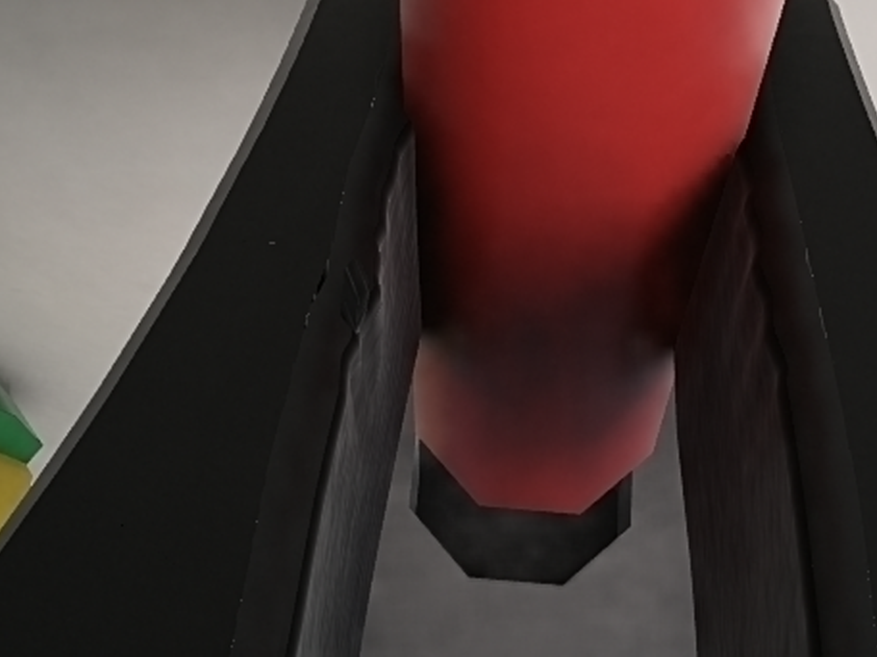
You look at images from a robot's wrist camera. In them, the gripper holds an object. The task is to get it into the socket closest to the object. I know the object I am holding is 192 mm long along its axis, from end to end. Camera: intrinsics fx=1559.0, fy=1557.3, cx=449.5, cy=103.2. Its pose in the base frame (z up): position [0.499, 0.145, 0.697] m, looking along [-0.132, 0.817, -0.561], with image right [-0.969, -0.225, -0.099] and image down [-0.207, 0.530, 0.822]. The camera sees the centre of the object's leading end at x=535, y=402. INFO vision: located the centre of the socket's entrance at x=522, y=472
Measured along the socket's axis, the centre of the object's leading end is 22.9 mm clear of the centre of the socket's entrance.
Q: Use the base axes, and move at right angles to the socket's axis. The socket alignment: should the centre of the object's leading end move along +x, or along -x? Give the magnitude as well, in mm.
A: 0.2 mm +x
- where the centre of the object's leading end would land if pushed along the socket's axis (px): x=522, y=505

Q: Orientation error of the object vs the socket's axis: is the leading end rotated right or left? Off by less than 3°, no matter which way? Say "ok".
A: ok

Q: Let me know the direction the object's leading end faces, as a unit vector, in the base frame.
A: [-0.22, 0.98, 0.01]

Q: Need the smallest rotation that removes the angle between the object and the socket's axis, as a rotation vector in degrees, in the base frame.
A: [0, 0, 0]

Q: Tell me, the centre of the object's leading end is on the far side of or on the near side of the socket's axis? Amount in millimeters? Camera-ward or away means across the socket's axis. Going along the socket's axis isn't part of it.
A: 3.0 mm to the near side

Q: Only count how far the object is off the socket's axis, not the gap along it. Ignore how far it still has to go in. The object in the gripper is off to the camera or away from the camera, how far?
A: To the camera, 3.0 mm.
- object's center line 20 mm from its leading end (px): x=550, y=279

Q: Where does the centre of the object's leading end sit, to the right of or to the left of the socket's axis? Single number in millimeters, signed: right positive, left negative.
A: +0.4
